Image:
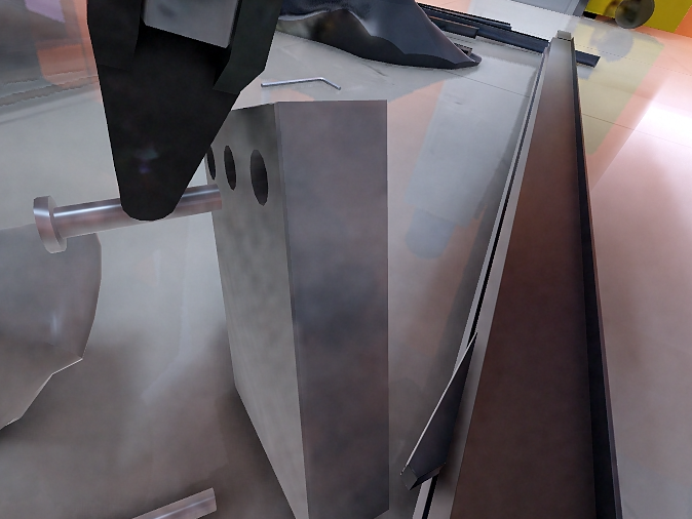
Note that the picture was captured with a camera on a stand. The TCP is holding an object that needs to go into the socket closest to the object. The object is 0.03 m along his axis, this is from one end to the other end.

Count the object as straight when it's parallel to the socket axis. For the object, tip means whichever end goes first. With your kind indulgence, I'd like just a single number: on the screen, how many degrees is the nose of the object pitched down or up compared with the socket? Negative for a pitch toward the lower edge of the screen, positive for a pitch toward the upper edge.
+2.4°
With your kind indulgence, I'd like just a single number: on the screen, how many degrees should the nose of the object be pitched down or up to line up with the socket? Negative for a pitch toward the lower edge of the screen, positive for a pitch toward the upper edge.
-2.4°
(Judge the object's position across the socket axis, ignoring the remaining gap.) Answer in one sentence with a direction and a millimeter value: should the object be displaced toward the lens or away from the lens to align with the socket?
It should be displaced 4 mm away from the lens.
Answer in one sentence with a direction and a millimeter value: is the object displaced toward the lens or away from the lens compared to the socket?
It is displaced 4 mm toward the lens.
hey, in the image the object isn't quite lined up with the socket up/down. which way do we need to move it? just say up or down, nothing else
up
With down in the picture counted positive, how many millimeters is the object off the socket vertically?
6 mm
